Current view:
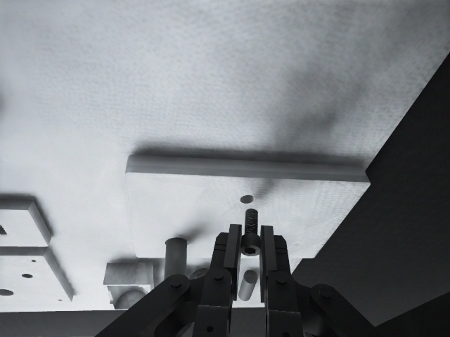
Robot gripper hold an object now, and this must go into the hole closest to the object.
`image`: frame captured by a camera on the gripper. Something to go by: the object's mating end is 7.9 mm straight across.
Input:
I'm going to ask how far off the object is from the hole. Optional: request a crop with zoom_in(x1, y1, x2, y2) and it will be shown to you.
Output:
zoom_in(210, 160, 310, 260)
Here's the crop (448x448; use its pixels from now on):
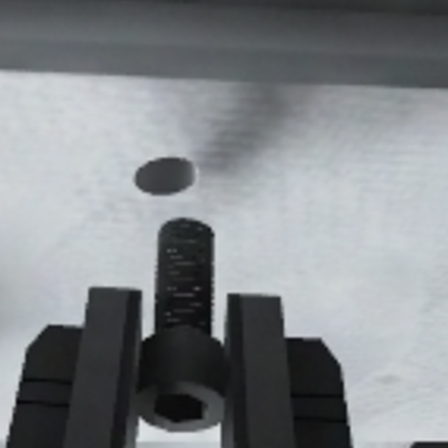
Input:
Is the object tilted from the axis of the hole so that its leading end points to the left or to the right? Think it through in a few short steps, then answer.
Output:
Leading end at (185, 233)
20 mm back along its center line: (182, 355)
If it were straight, that would be at (204, 361)
The difference has a component of 20.9 px to the left
At about 7.66 px/mm, that's 20.9 / 7.66 = 2.7 mm
Its rear end leans asin(2.7 / 20) = 8° that way, so its leading end points to the right
Final answer: Right
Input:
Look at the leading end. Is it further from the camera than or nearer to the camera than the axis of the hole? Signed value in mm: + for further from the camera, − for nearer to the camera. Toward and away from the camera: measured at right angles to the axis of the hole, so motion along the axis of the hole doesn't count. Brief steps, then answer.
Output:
Leading end at (185, 233), hole at (166, 177)
Gap along the axis ≈ 8.2 mm
Pushed straight in, it lands at (179, 185)
Its miss has a component of 9.9 px further from the camera
Scale that way ≈ 4.02 px/mm
Offset = 9.9 / 4.02 = 2.5 mm
Final answer: 2.5
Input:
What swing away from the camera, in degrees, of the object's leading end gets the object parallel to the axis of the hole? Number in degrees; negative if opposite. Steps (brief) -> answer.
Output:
Leading end at (185, 233)
20 mm back along its center line: (182, 355)
If it were straight, that would be at (204, 361)
The difference has a component of 6.8 px nearer to the camera
At about 3.7 px/mm, that's 6.8 / 3.7 = 1.8 mm
Its rear end leans asin(1.8 / 20) = 5° that way, so its leading end points further from the camera
Final answer: -5
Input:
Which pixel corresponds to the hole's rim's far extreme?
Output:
(169, 194)
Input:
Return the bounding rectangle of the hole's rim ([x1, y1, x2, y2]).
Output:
[135, 158, 197, 195]
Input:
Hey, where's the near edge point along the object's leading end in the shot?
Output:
(183, 215)
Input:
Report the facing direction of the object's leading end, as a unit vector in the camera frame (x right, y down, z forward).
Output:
[0.08, -0.70, 0.71]
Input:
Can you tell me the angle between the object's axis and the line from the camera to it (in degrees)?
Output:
52
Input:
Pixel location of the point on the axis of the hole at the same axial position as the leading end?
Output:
(173, 225)
